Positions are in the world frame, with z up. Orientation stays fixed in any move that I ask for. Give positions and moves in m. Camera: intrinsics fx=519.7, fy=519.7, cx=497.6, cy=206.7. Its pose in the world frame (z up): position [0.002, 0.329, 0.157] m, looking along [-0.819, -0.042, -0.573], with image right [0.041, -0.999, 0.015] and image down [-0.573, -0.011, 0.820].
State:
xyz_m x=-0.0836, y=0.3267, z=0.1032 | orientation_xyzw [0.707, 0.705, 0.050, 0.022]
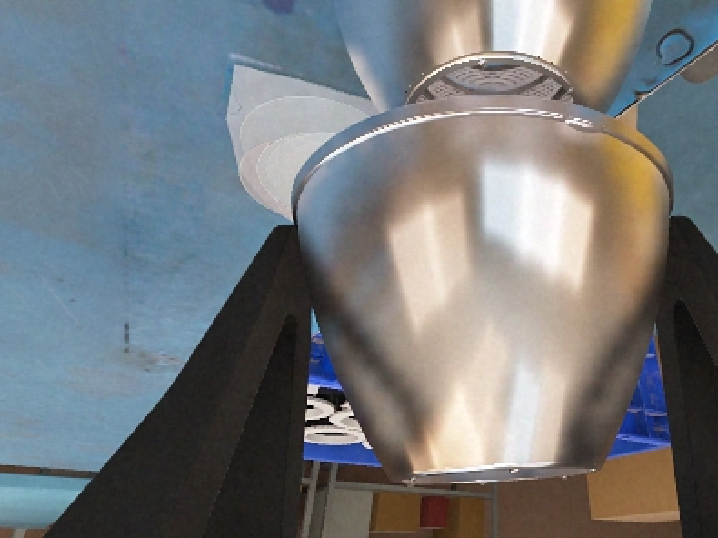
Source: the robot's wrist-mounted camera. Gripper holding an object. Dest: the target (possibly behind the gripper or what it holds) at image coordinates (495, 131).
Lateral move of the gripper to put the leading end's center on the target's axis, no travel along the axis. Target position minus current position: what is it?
x=0.0201, y=-0.0012, z=0.0000
